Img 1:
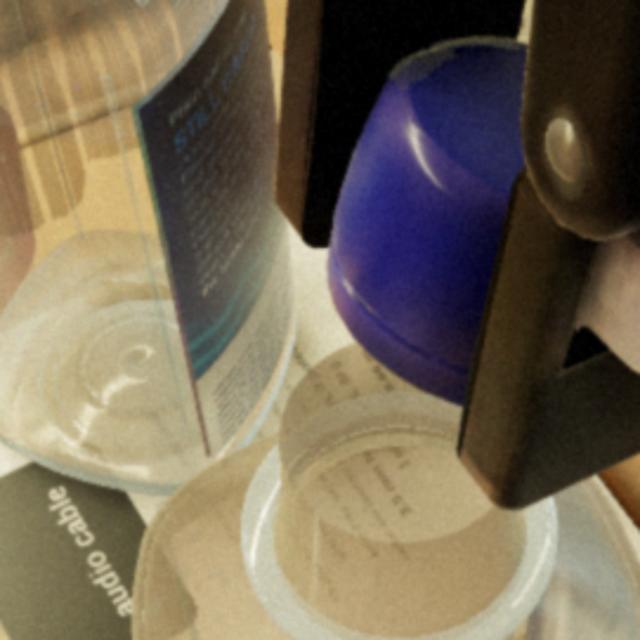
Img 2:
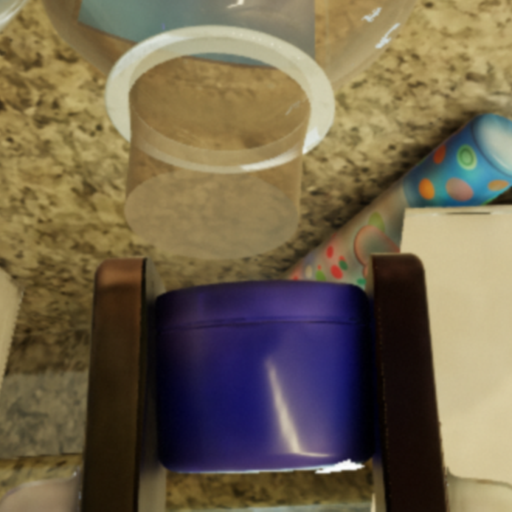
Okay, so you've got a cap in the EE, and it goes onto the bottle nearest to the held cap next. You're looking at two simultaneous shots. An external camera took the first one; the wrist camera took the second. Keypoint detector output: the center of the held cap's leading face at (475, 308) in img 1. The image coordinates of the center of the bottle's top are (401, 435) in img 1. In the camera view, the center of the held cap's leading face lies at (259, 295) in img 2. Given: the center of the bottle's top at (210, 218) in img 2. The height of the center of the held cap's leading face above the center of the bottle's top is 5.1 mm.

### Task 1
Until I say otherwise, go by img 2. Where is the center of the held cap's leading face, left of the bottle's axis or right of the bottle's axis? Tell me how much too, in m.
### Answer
Right, 0.007 m

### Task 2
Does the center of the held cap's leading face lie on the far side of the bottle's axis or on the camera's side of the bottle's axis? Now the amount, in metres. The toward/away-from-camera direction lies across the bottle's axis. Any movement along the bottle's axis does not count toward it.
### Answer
Far side, 0.011 m

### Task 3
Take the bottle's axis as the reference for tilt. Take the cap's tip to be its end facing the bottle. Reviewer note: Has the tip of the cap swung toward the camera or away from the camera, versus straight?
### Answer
The tip has swung 19° toward the camera.

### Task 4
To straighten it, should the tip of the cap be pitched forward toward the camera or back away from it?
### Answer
The tip should be pitched back away from the camera.

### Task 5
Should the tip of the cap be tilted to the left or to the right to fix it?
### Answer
The tip should be tilted to the right.

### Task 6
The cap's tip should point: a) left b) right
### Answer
b
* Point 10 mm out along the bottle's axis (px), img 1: (401, 377)
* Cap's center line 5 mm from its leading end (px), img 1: (490, 269)
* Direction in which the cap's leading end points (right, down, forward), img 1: [-0.33, 0.65, 0.68]
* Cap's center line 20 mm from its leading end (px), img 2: (266, 452)
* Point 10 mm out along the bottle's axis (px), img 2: (205, 287)
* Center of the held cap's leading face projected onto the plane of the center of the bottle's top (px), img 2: (260, 262)
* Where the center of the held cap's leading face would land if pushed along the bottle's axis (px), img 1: (473, 338)

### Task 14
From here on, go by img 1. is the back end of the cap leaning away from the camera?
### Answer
yes

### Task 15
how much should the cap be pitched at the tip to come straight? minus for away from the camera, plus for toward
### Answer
-14°
